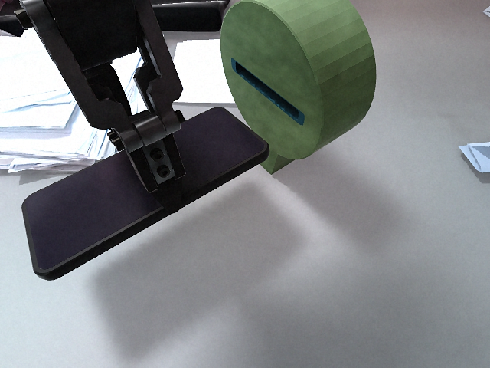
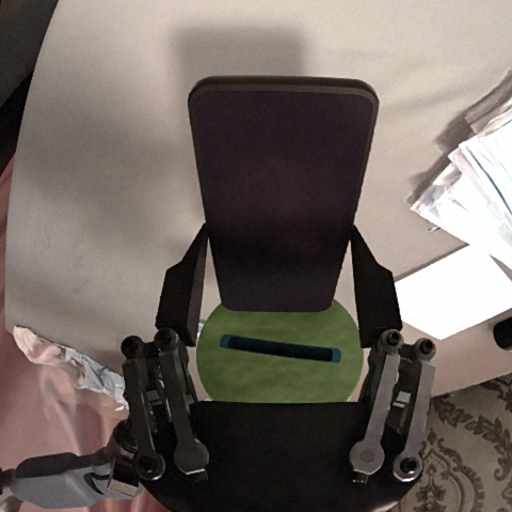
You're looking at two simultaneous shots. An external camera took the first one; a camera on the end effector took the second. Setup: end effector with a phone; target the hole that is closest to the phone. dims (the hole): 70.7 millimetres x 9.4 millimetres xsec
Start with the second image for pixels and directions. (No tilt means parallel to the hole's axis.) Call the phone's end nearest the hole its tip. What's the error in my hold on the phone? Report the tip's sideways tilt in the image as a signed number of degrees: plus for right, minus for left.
-2°
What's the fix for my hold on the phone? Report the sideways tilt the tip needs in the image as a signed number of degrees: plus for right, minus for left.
2°
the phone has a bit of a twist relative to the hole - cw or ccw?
ccw
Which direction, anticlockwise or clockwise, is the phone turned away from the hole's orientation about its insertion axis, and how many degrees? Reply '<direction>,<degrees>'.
anticlockwise,9
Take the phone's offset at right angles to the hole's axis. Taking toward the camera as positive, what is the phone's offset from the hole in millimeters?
-20.2 mm
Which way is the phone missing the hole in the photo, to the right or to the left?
It's missing it to the left.
